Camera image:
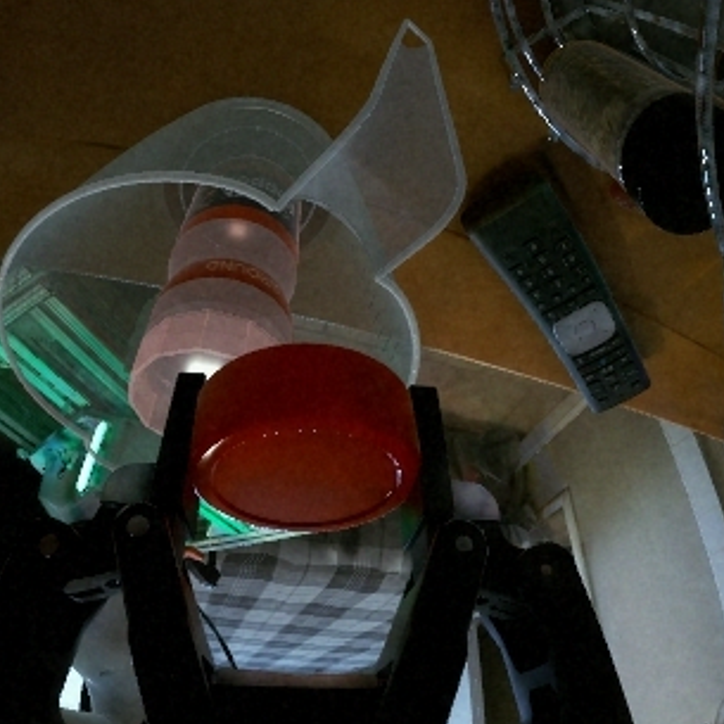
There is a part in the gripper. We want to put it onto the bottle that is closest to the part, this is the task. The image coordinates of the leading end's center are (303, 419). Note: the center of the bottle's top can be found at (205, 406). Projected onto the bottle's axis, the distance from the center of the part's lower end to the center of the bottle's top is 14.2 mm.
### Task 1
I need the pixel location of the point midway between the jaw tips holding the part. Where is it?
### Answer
(305, 394)
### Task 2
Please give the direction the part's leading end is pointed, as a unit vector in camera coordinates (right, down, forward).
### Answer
[-0.03, -0.80, 0.61]
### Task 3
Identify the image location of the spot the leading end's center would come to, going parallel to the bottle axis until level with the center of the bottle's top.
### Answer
(305, 378)
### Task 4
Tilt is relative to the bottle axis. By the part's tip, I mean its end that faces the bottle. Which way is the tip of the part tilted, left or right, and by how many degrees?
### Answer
Left, 2 degrees
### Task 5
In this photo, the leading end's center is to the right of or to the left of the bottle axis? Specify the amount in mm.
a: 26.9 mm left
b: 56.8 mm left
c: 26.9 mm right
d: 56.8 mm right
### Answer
c
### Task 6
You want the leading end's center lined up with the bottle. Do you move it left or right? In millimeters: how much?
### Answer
Left, 26.9 mm
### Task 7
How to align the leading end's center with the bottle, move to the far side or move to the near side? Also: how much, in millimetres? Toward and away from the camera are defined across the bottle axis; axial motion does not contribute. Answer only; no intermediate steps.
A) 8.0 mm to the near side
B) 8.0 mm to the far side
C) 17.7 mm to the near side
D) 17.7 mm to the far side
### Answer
D
